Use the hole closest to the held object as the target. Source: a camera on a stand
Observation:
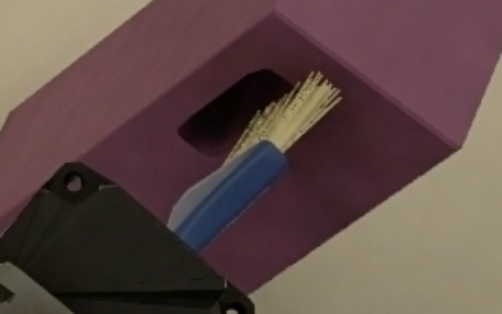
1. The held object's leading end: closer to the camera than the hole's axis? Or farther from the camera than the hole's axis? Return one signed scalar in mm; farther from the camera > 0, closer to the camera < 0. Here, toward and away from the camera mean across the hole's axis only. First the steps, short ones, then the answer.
Leading end at (298, 104), hole at (238, 113)
Gap along the axis ≈ 1.3 mm
Pushed straight in, it lands at (301, 98)
Its miss has a component of 39.9 px closer to the camera
Scale that way ≈ 4.54 px/mm
Offset = 39.9 / 4.54 = 8.8 mm
Answer: -8.8
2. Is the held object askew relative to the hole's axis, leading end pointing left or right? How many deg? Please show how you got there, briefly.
Leading end at (298, 104)
30 mm back along its center line: (187, 236)
If it were straight, that would be at (227, 265)
The difference has a component of 47.9 px left
At about 7.52 px/mm, that's 47.9 / 7.52 = 6.4 mm
Its tail end leans asin(6.4 / 30) = 12° that way, so its leading end points right
Answer: right, 12°
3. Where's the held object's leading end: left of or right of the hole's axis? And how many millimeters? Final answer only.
right, 7.1 mm
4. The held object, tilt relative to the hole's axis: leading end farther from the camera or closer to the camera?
farther
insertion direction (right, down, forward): [0.34, -0.70, 0.63]
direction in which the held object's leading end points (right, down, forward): [0.51, -0.57, 0.64]
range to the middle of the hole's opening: 76.5 cm
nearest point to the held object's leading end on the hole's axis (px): (235, 120)
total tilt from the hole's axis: 13°
